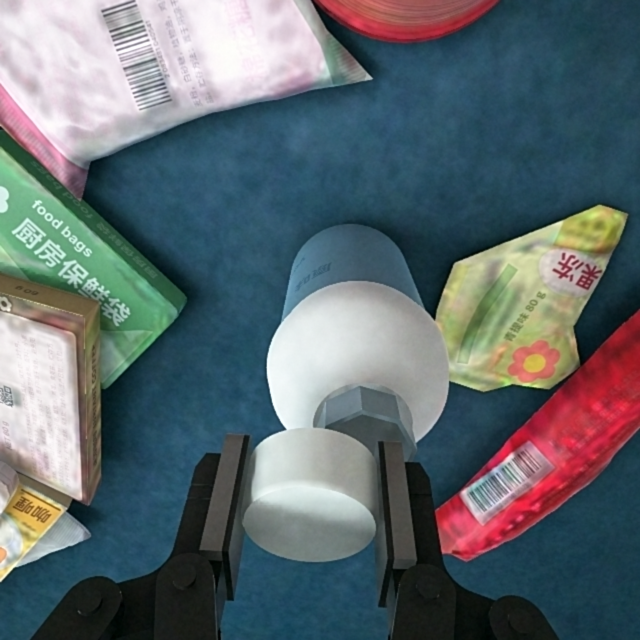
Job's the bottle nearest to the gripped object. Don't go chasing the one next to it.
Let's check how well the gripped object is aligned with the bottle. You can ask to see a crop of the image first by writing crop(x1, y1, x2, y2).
crop(130, 280, 460, 610)
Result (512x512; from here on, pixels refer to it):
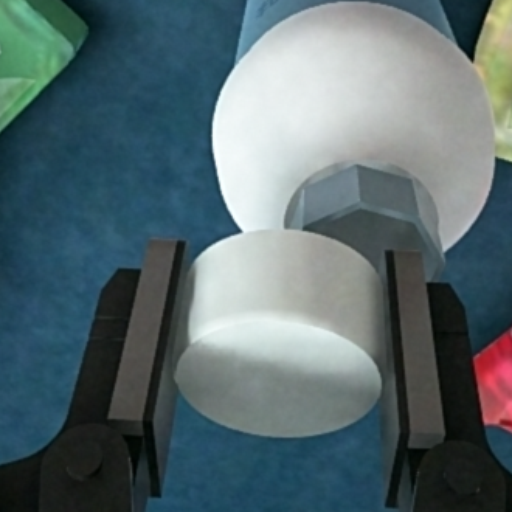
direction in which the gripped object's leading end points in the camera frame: [0.05, -0.61, 0.79]
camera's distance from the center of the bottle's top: 17.0 cm
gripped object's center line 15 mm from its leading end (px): (279, 369)
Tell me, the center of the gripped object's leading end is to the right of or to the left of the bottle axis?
left
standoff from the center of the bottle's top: 9.0 mm
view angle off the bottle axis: 36.7°
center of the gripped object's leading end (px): (284, 295)
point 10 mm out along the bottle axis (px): (368, 303)
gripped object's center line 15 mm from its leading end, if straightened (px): (281, 353)
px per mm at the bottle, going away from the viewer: 4.3
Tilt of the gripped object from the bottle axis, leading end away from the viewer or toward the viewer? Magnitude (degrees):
toward, 14.6°
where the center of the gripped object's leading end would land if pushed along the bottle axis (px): (285, 265)
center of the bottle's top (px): (365, 269)
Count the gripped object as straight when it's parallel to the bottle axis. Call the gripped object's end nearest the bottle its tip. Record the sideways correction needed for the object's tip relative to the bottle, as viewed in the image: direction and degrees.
Left, 2.3°
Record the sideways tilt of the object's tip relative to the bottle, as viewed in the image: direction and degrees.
Right, 2.3°
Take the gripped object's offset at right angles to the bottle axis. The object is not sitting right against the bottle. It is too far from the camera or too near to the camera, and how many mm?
Too near to the camera, by 1.4 mm.
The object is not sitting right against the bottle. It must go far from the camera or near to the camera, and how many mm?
Far from the camera, by 1.4 mm.
